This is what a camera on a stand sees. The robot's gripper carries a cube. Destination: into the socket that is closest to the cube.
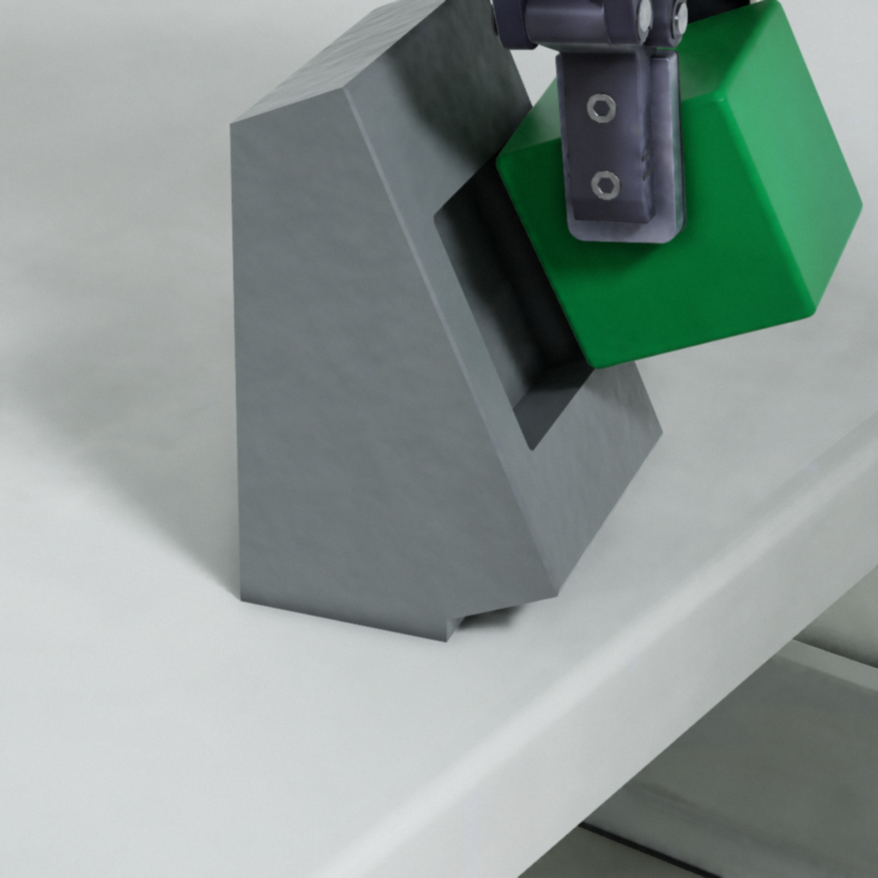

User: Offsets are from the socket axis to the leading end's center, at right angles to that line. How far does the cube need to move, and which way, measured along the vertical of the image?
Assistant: 11.3 mm toward the bottom
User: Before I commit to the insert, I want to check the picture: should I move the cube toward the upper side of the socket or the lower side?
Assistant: Move it toward the lower side in the picture.
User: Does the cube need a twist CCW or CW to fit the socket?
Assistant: It needs a 5° twist CW.
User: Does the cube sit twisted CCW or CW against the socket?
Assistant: It sits twisted 5° CCW.
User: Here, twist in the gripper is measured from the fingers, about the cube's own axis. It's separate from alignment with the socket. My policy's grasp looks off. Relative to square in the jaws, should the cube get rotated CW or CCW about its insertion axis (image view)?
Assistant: CW
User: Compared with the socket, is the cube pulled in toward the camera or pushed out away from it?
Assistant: Pushed out
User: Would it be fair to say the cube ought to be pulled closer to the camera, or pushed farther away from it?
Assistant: pulled
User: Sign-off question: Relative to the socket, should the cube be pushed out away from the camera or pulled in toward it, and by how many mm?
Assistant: In toward the camera, 21.1 mm
